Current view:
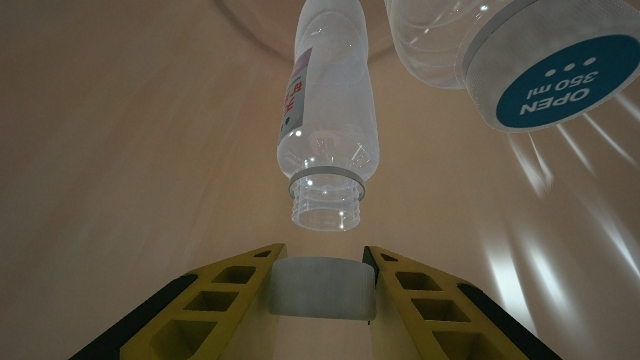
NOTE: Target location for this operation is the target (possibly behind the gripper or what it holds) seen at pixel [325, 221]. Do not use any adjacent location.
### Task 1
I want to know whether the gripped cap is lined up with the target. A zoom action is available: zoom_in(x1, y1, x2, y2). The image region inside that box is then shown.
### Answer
zoom_in(210, 160, 400, 350)
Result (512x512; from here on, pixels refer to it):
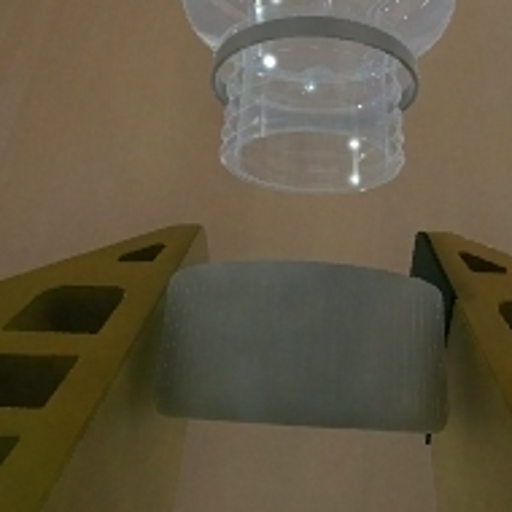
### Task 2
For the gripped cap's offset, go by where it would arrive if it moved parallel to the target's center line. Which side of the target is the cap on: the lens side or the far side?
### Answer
the lens side
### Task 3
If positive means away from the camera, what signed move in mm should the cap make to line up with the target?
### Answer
+5 mm
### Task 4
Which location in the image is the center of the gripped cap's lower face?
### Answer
(304, 291)
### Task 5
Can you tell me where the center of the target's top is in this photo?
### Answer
(311, 166)
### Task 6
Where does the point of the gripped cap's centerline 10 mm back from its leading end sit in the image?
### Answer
(300, 379)
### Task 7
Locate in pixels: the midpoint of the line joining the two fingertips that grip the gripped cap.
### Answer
(306, 250)
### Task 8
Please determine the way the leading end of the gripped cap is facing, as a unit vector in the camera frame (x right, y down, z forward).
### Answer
[0.05, -0.85, 0.53]
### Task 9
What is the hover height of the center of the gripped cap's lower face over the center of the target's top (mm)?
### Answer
19 mm
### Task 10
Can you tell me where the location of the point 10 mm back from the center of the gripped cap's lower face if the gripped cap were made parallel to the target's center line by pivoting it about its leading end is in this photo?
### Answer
(301, 379)
